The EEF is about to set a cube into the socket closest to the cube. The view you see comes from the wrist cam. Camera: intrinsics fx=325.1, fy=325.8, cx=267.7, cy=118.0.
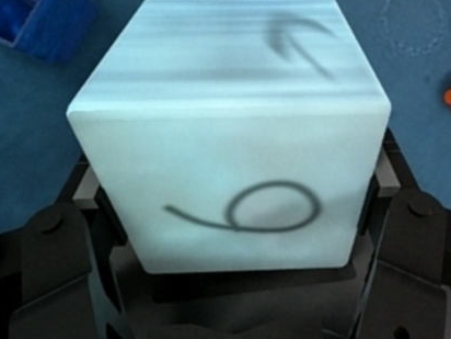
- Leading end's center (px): (247, 190)
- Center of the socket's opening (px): (249, 214)
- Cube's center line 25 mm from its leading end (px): (246, 147)
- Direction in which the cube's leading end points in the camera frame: [-0.01, 0.78, 0.63]
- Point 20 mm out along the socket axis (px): (248, 178)
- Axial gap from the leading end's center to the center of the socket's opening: 13.2 mm
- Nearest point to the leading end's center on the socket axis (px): (248, 191)
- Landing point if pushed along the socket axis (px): (248, 213)

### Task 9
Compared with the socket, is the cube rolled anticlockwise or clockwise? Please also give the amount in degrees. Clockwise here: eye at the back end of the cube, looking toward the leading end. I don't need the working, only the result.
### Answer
5° clockwise

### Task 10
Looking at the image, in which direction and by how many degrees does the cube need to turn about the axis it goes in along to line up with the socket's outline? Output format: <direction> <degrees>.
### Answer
counterclockwise 5

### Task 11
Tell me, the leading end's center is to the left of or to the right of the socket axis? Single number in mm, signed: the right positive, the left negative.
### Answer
-0.4

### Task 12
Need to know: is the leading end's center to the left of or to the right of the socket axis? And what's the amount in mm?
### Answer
0.4 mm left

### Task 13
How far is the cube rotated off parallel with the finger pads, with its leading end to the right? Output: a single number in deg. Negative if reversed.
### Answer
-1

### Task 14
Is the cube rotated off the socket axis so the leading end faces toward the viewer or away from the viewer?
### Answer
Away

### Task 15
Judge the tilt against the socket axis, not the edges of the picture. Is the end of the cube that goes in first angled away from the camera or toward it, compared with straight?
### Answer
away

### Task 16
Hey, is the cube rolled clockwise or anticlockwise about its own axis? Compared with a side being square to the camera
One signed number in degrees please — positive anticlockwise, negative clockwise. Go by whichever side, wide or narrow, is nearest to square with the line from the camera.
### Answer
-2
